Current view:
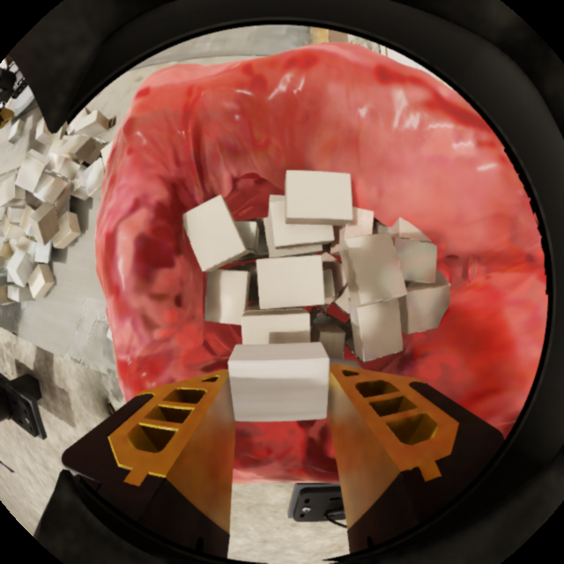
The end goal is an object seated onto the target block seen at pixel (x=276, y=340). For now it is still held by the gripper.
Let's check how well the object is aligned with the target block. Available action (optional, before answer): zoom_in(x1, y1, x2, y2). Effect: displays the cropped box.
zoom_in(160, 270, 320, 430)
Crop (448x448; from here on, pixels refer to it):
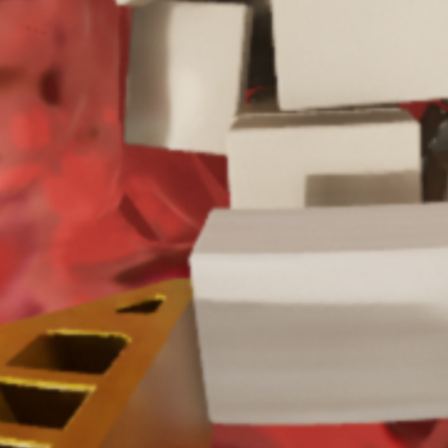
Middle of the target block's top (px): (326, 198)
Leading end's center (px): (334, 287)
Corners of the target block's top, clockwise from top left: (224, 129), (421, 120), (424, 261), (234, 269)
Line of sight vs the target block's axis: 15°
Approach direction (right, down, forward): [-0.03, -0.03, 1.00]
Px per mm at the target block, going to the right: 5.5
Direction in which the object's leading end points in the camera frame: [-0.02, -0.10, 0.99]
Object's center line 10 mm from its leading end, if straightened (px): (335, 314)
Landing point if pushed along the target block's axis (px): (331, 236)

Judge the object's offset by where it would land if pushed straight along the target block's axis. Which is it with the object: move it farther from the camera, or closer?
Move it closer to the camera, 8 mm.

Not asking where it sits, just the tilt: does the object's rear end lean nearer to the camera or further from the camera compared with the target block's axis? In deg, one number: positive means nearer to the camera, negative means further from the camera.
-4

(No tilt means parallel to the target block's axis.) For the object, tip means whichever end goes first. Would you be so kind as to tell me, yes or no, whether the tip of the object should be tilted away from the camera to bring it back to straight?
Yes

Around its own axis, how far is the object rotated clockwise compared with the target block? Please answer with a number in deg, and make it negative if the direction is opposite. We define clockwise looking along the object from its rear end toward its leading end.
1

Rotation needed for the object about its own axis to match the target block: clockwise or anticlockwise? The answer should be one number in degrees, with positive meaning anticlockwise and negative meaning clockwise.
1
